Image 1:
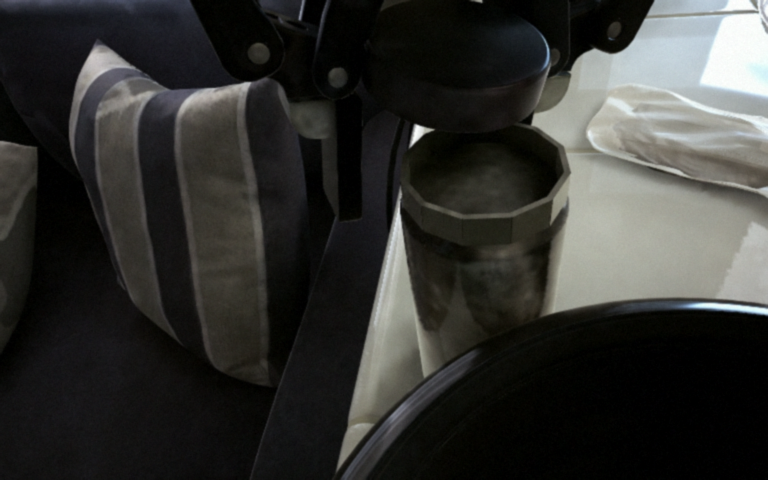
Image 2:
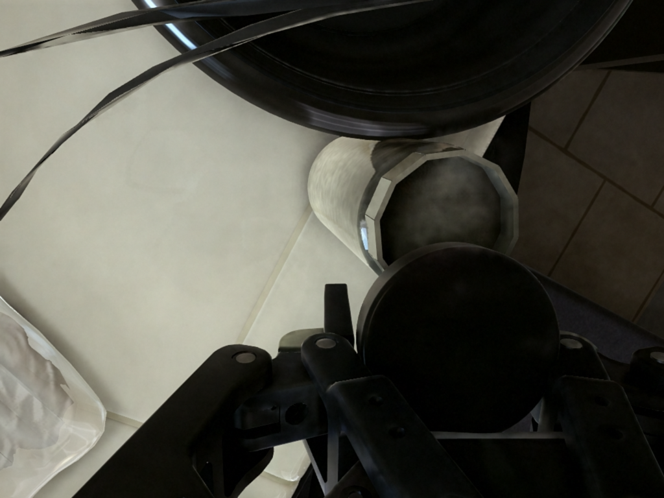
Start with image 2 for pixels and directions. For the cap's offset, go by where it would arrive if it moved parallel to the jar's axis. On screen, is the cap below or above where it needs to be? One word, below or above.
below
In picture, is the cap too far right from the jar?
No
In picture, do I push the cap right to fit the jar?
Yes
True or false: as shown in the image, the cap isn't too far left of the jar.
False
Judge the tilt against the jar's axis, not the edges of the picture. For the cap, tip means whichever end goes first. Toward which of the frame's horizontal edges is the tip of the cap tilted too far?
Toward the bottom edge
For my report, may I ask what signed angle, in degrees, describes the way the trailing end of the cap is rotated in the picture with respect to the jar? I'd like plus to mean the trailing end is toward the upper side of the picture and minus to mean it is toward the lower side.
+7°
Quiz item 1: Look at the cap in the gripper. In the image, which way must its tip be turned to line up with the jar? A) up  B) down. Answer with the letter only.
A
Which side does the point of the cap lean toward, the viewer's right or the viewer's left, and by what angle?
The viewer's right, 9°
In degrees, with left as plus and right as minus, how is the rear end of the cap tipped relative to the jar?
+9°
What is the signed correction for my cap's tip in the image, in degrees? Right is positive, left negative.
-9°
